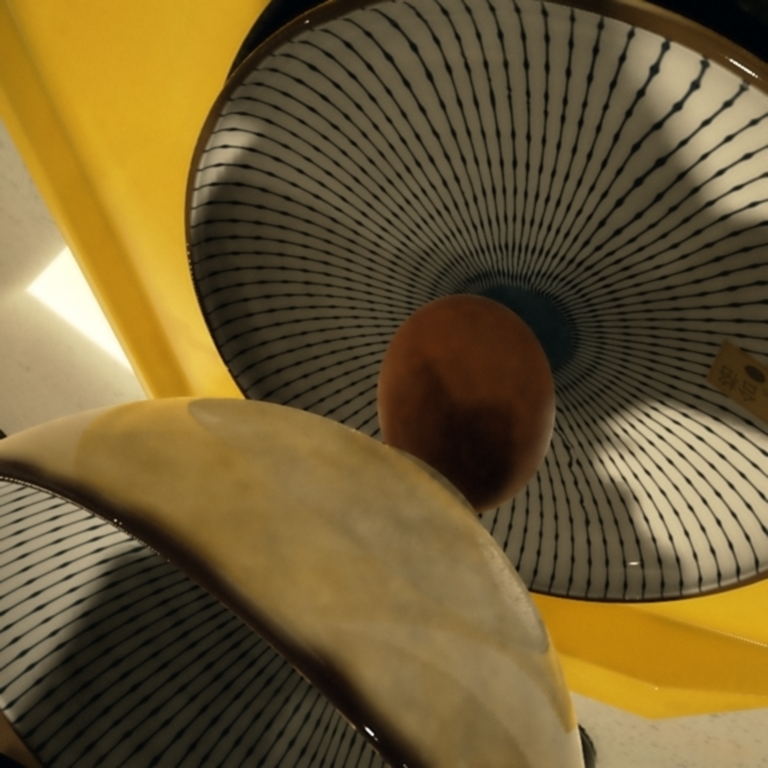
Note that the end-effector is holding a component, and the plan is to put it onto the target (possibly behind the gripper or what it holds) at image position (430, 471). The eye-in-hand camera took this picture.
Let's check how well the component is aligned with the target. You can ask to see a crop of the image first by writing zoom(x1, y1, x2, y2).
zoom(200, 308, 660, 768)
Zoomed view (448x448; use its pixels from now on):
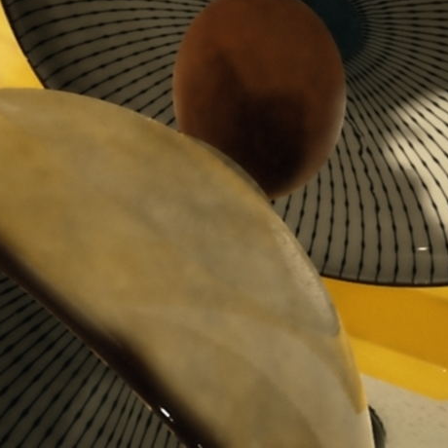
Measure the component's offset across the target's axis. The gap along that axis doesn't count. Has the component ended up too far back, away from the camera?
Yes
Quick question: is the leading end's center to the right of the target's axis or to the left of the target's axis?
Left
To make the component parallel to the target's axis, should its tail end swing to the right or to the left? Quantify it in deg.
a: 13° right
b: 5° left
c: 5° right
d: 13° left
c
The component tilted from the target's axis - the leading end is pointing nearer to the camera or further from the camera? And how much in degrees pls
Further, 9°
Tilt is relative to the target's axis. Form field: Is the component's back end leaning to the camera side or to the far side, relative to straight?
The back end leans 9° to the camera side.
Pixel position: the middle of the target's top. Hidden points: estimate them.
(224, 158)
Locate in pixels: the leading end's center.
(188, 215)
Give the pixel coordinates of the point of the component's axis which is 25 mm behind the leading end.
(129, 297)
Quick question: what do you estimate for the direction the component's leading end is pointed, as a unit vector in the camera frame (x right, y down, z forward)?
[0.47, -0.49, 0.73]
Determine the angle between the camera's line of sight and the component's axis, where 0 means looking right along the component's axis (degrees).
51°
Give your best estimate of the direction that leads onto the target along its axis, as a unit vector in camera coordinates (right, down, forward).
[0.43, -0.64, 0.63]
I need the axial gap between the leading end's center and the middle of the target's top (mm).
15.7 mm
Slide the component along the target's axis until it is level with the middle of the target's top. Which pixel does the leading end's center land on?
(217, 164)
